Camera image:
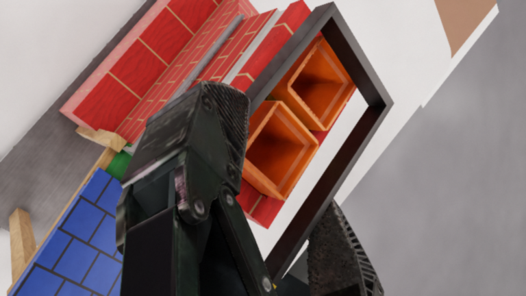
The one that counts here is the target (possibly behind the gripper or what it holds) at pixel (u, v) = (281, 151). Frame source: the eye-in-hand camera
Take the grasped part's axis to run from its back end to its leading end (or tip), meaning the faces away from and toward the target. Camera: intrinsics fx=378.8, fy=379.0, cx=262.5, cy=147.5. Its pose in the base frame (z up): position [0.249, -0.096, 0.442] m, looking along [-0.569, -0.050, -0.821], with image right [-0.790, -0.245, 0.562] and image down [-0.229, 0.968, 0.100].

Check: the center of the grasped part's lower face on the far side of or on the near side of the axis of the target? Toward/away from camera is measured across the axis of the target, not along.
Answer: Near side

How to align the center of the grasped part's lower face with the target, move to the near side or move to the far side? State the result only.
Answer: Far side

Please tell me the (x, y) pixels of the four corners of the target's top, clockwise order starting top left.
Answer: (278, 96), (322, 144), (284, 204), (234, 160)

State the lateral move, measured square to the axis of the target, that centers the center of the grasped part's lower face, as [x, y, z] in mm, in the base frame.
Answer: [-4.3, -3.5, 0.0]

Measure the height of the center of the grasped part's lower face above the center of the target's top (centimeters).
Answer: 0.23

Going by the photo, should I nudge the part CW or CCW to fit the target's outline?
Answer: Nudge it 4° CCW.

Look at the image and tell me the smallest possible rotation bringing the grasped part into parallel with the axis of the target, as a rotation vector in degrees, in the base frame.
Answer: [-1, 0, 0]

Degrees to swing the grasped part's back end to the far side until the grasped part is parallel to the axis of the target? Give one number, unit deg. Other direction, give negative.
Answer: 0

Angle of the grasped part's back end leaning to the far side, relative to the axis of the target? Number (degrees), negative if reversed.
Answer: 0

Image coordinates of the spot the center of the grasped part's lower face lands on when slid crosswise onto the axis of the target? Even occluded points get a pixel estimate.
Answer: (284, 151)

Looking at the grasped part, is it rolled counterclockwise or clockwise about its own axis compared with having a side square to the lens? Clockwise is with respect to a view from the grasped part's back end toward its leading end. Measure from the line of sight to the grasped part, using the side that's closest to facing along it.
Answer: Clockwise

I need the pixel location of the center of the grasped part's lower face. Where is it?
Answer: (276, 156)

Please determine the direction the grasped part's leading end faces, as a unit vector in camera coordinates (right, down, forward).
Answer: [-0.57, -0.08, 0.82]

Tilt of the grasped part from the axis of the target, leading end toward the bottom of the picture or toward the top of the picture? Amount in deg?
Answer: 1 degree down

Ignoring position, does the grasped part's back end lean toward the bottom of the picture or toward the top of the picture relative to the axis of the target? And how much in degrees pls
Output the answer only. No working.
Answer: 1 degree up

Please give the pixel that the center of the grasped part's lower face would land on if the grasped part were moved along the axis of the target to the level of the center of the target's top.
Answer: (274, 155)

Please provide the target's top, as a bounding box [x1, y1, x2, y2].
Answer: [234, 96, 322, 204]
